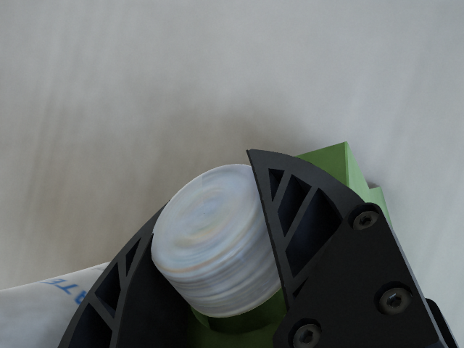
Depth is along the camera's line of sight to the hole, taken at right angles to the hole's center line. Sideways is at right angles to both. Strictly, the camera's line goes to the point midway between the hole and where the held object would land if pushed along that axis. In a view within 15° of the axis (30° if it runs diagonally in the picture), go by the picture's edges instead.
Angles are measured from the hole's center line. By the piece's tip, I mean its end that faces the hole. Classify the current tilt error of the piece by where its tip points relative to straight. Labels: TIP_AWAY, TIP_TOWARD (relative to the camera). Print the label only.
TIP_TOWARD
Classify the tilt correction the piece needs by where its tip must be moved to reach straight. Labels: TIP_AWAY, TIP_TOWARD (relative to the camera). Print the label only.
TIP_AWAY
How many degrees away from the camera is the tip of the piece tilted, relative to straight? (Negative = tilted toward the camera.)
-3°
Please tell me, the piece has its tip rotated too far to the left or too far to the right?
Too far to the right.
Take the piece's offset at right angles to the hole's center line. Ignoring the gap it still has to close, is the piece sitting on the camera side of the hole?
Yes
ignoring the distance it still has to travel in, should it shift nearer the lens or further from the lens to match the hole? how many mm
further from the lens, 2.4 mm
